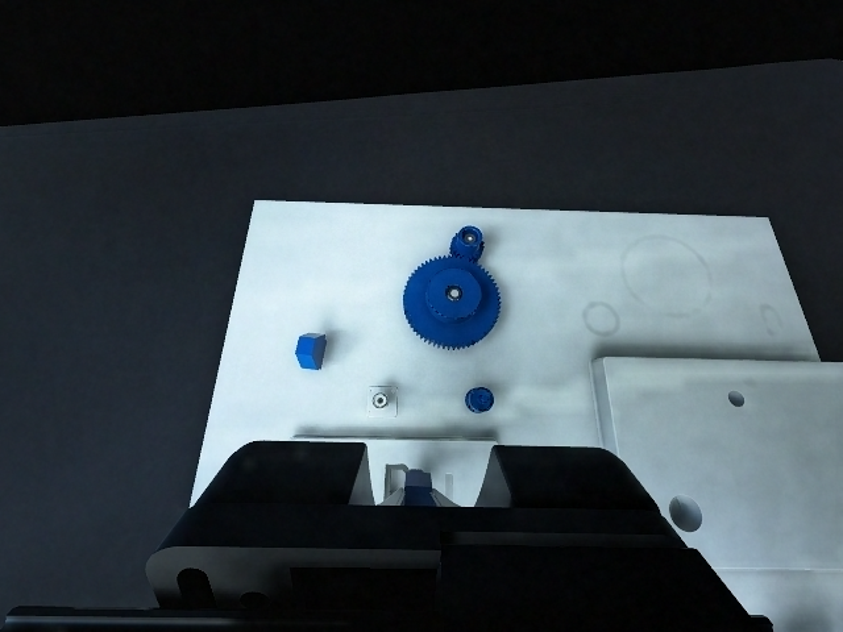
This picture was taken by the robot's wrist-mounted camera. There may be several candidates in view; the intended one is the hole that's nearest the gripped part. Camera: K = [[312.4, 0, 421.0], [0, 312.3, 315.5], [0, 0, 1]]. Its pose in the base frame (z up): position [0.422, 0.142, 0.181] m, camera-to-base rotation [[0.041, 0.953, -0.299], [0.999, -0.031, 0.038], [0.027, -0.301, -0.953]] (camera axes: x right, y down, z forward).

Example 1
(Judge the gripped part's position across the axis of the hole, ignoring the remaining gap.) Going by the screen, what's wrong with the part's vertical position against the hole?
It's high
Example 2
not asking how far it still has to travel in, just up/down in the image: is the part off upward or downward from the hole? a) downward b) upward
b
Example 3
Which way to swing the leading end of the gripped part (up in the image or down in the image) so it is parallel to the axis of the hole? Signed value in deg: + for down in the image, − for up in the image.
10
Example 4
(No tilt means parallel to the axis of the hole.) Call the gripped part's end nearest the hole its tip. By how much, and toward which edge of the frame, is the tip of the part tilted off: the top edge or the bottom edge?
10° toward the top edge
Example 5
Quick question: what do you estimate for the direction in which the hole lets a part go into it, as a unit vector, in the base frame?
[0.00, 0.00, -1.00]
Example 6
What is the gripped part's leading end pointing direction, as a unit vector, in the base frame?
[-0.18, 0.01, -0.98]
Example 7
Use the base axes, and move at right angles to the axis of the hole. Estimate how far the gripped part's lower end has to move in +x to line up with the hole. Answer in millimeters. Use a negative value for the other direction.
2
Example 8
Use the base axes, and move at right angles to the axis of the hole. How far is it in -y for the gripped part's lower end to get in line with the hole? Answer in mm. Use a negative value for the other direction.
10
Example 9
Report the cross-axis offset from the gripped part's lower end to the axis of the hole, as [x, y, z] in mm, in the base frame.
[2.2, -9.8, 0.0]
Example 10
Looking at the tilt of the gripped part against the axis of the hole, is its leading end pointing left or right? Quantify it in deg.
0°
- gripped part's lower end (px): [416, 486]
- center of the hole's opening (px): [398, 488]
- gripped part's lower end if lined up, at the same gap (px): [397, 492]
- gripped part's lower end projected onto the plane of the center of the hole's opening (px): [416, 482]
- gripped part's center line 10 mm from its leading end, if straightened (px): [417, 490]
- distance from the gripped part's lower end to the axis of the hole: 10 mm
